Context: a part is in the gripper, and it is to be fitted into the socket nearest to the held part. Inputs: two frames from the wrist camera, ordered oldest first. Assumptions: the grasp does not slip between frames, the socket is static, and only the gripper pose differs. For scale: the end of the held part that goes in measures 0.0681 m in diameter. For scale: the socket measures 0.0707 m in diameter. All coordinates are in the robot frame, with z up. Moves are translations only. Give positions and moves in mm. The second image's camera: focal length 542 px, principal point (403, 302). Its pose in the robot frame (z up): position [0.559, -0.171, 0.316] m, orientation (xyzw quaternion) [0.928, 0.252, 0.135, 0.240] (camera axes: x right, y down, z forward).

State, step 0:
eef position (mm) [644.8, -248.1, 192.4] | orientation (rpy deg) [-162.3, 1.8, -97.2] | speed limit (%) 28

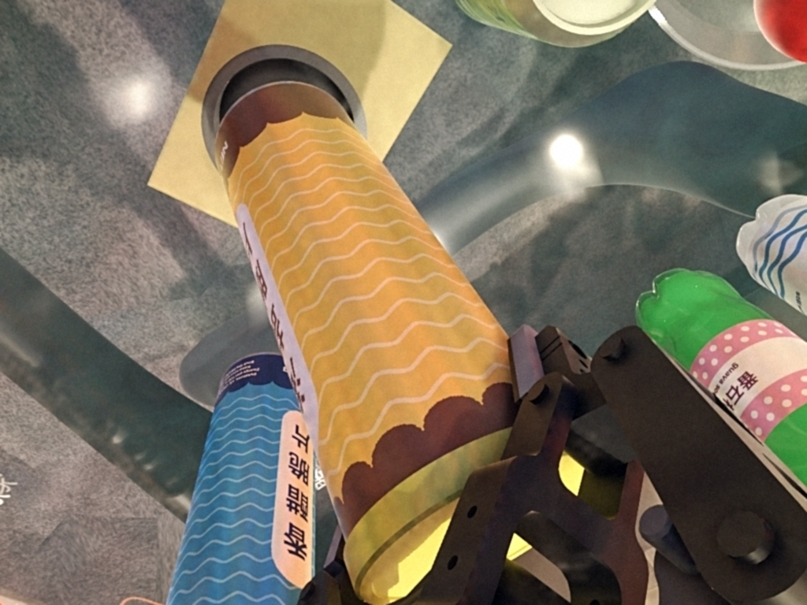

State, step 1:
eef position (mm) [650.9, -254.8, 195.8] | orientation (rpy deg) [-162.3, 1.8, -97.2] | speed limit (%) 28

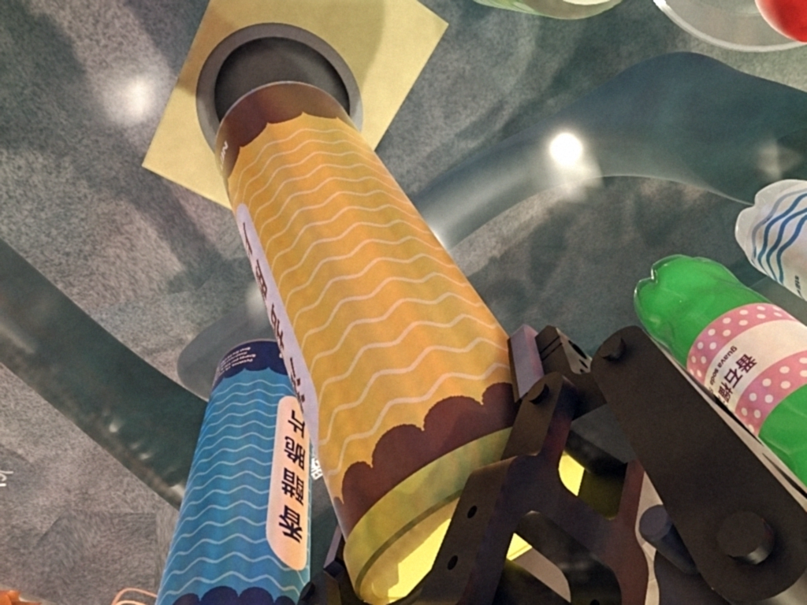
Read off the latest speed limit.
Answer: 28%
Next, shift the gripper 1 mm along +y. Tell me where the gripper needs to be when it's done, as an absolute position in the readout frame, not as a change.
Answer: [650.9, -253.8, 195.8]
